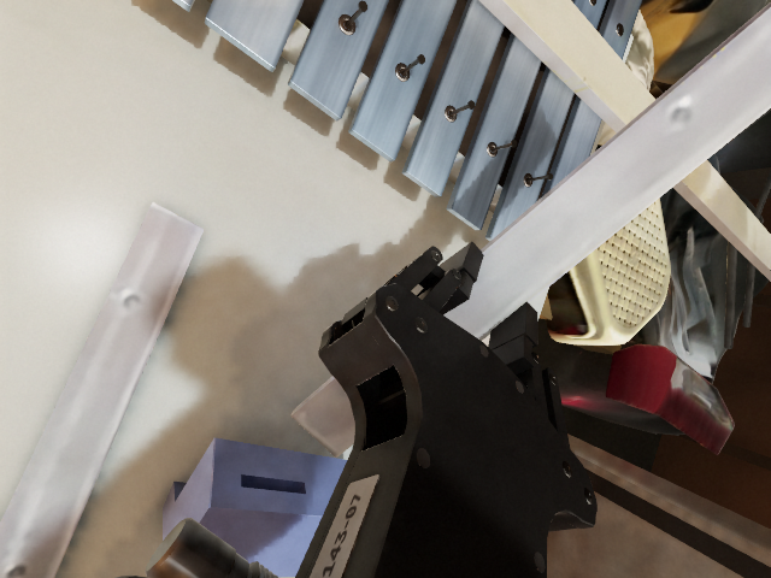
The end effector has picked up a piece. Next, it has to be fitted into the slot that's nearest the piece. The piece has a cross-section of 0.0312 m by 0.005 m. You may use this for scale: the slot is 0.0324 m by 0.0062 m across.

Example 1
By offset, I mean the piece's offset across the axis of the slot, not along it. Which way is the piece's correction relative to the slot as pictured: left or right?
Left
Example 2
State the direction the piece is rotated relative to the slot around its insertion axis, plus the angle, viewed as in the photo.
clockwise, 23°
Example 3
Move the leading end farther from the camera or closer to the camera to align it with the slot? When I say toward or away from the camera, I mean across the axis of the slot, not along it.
Closer
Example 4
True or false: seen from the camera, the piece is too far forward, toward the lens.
False
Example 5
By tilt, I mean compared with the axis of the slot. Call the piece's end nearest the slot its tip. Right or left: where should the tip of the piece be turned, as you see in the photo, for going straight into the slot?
right
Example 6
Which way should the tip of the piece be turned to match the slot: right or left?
Right
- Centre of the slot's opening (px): [274, 484]
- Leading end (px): [314, 435]
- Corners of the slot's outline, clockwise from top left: [241, 474], [304, 482], [306, 494], [241, 486]
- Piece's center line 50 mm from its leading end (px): [389, 373]
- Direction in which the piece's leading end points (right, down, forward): [-0.72, 0.65, 0.25]
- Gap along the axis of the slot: 25.6 mm
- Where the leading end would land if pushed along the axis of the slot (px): [289, 470]
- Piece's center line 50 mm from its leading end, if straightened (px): [369, 358]
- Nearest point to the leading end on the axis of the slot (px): [300, 447]
